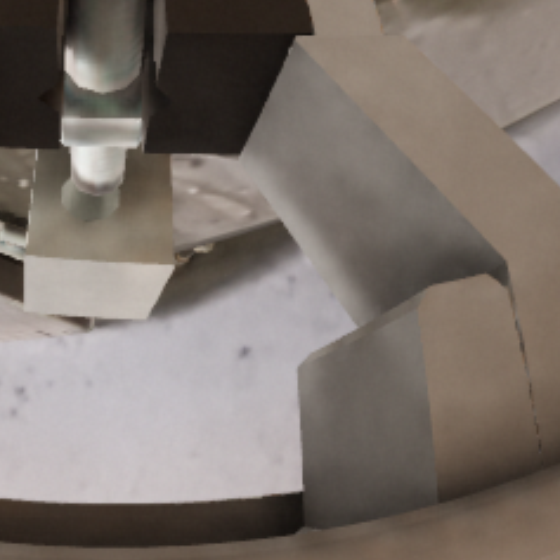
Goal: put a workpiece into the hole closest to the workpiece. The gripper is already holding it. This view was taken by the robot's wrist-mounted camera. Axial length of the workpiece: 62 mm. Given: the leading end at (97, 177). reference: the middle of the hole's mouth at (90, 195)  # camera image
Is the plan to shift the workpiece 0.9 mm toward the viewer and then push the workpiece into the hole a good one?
No. Swing the workpiece's back end 4° to the right, pivoting on its leading end. Then make that move, and guide it straight in.
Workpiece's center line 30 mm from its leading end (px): (105, 10)
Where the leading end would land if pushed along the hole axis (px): (94, 190)
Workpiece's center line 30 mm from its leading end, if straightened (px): (126, 14)
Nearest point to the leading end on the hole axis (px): (93, 182)
